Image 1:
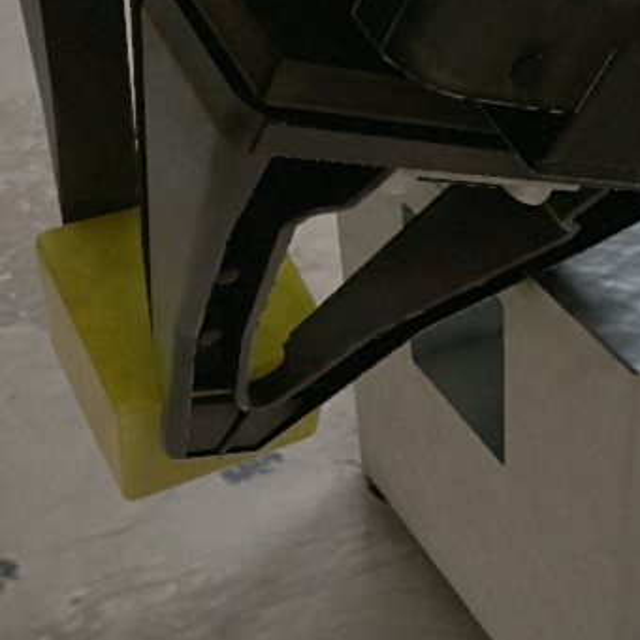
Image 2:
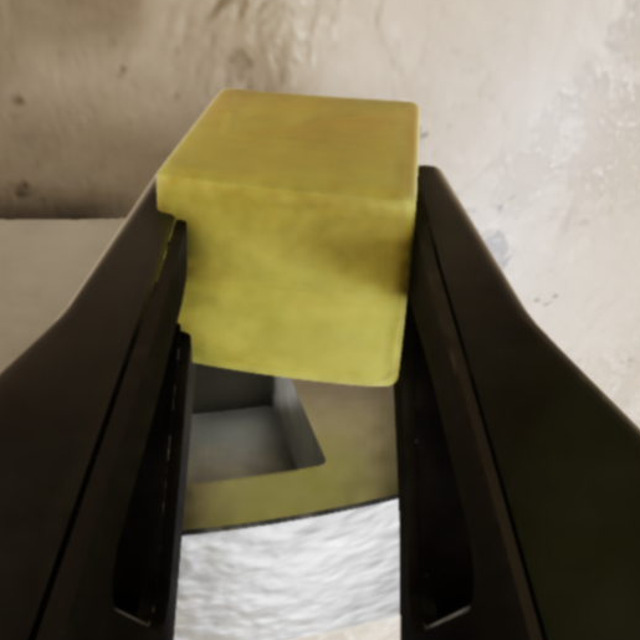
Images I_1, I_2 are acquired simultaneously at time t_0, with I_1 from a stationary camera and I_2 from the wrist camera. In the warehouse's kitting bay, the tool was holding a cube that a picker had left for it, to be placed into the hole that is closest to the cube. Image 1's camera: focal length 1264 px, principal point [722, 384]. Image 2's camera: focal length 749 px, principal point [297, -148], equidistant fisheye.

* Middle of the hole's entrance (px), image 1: [453, 333]
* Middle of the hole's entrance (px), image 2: [199, 408]

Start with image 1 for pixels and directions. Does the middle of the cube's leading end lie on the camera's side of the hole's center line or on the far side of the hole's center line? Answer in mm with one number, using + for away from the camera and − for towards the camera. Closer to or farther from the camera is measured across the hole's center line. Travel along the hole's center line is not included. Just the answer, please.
10

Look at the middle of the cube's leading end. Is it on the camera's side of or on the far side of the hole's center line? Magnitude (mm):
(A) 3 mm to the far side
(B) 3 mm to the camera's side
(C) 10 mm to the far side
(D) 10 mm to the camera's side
C
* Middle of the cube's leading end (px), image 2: [298, 313]

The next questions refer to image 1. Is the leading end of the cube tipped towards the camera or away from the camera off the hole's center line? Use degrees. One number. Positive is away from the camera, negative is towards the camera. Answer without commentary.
1
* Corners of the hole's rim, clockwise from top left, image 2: [93, 352], [274, 338], [327, 464], [104, 489]
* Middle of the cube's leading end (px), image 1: [285, 311]
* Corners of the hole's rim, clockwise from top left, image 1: [401, 199], [503, 302], [504, 468], [411, 359]
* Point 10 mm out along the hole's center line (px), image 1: [393, 353]

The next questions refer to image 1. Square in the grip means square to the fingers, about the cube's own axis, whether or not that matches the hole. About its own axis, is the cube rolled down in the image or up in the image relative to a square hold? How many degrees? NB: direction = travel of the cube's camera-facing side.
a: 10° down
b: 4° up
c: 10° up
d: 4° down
a

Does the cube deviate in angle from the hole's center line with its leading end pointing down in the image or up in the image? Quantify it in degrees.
Up, 1°
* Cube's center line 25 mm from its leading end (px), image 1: [115, 363]

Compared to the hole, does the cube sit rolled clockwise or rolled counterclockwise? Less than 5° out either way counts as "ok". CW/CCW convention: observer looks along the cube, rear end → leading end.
Clockwise
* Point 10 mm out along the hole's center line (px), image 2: [197, 365]
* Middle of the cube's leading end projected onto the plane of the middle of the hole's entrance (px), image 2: [294, 406]
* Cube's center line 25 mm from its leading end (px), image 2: [302, 167]
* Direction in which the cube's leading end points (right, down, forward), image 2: [-0.02, 1.00, 0.06]
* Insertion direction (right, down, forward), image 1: [0.79, -0.31, 0.53]
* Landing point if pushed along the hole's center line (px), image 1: [409, 275]
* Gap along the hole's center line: 20 mm
